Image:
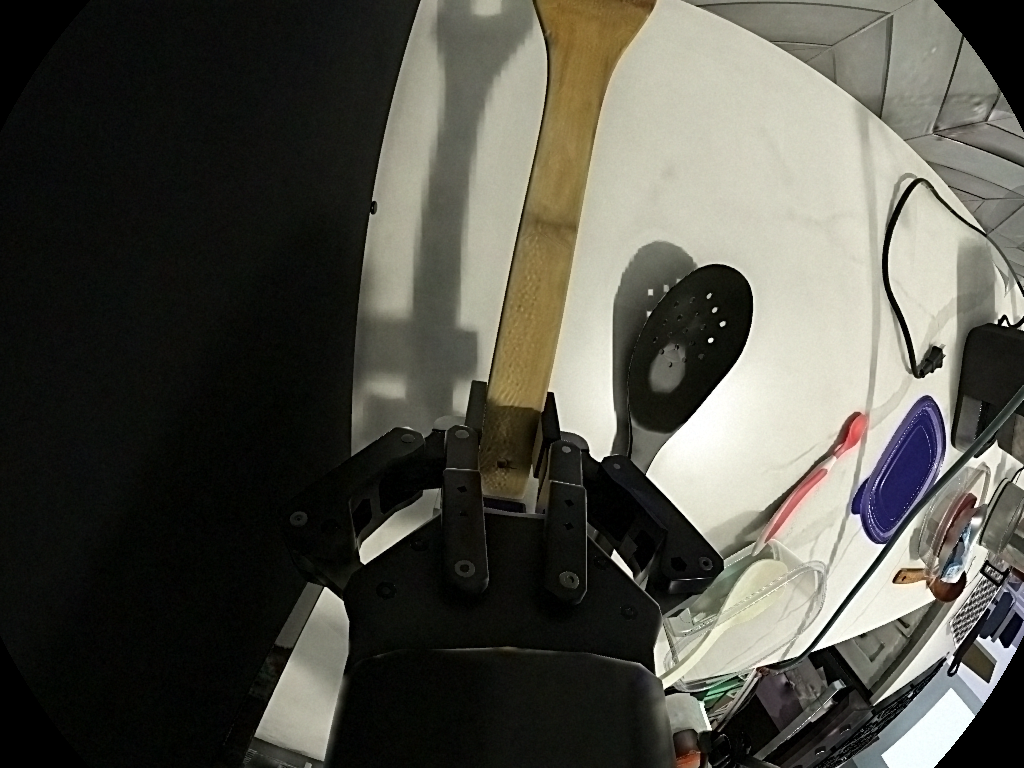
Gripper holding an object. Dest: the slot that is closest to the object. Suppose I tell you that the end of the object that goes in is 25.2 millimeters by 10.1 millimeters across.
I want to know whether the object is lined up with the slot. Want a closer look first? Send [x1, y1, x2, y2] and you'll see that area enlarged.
[310, 290, 620, 600]
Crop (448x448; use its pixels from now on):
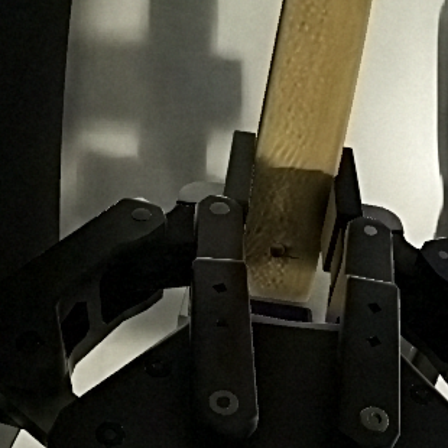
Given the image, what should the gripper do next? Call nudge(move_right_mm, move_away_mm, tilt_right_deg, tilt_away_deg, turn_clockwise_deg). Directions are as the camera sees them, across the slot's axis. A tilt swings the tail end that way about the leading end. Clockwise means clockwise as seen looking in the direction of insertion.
nudge(0.2, -8.7, 0, 4, 1)
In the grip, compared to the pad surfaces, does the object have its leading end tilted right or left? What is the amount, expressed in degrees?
left, 1.0°
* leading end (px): (270, 291)
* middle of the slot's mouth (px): (266, 312)
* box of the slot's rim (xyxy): [223, 296, 309, 328]
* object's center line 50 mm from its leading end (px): (298, 149)
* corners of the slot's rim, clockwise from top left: (225, 296), (307, 308), (309, 328), (223, 315)
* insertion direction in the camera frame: [-0.19, 0.95, 0.24]
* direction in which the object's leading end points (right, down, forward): [-0.18, 0.93, 0.31]
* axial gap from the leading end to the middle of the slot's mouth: 2.6 mm
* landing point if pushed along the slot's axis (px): (268, 298)
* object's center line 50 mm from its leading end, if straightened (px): (300, 146)
